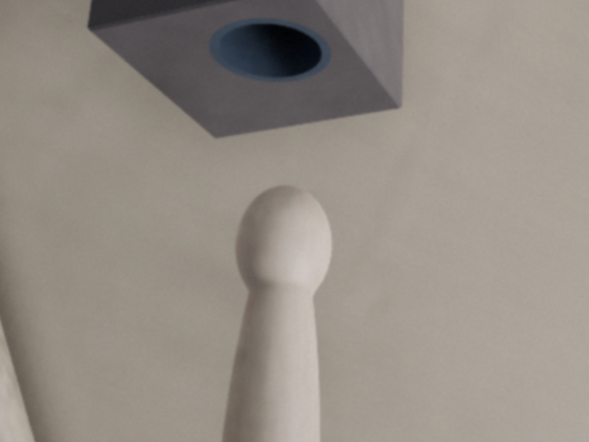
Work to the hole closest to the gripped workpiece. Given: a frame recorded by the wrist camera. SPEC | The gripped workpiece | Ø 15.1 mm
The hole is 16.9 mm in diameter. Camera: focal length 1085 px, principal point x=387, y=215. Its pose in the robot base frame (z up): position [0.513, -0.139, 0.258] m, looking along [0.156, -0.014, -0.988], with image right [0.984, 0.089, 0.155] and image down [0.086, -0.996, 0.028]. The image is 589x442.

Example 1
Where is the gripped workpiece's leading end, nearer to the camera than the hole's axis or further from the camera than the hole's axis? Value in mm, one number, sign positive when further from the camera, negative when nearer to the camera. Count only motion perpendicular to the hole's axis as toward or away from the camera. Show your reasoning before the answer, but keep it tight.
Leading end at x=287, y=188, hole at x=270, y=51
Gap along the axis ≈ 23.0 mm
Pushed straight in, it lands at x=294, y=63
Its miss has a component of 9.5 px further from the camera
Scale that way ≈ 3.08 px/mm
Offset = 9.5 / 3.08 = 3.1 mm
Answer: +3.1
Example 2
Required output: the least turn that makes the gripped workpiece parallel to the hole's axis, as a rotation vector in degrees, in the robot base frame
[-1, 0, 0]
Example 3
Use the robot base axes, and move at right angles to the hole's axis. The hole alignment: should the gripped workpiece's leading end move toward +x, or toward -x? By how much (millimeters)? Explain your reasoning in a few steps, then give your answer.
Move to the right ≈ -4.2 mm, along [1.00, 0.02, 0.05]
Move further from the camera ≈ -3.1 mm, along [0.06, -0.40, -0.91]
x: -4.2 × 1.0 + -3.1 × 0.06 = -4.4 mm
Answer: -x, 4.4 mm
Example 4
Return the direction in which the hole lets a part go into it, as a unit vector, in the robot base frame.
[0.00, 0.92, -0.40]
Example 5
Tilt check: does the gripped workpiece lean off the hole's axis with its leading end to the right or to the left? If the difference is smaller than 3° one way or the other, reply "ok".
ok
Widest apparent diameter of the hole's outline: 103 px
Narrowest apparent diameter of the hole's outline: 53 px
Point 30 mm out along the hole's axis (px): x=258, y=219
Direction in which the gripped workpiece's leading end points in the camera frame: [0.03, -0.93, 0.37]
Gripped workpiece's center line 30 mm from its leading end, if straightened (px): x=276, y=371
